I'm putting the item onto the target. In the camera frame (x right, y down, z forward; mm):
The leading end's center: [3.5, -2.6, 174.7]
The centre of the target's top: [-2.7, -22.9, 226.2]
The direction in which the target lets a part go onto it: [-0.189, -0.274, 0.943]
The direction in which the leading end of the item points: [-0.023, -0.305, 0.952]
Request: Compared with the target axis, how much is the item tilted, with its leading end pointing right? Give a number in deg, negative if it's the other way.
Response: +10
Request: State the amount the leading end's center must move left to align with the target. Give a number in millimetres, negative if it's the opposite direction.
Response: -4.3
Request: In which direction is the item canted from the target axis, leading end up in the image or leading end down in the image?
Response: Up
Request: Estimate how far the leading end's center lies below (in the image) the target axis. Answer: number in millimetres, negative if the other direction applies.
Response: +5.1
